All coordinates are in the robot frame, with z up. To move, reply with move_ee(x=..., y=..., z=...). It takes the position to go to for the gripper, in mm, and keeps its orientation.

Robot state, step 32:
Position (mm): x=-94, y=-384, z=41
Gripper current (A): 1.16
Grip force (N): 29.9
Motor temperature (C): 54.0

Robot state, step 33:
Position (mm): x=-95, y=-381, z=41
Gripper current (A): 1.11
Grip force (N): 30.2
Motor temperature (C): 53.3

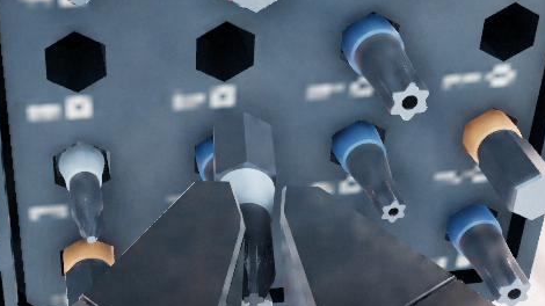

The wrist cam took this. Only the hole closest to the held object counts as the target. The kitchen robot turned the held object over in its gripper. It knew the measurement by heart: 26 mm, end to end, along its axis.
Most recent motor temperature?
53.3 C

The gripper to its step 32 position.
move_ee(x=-94, y=-384, z=41)

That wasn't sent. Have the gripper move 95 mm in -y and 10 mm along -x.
move_ee(x=-105, y=-476, z=41)
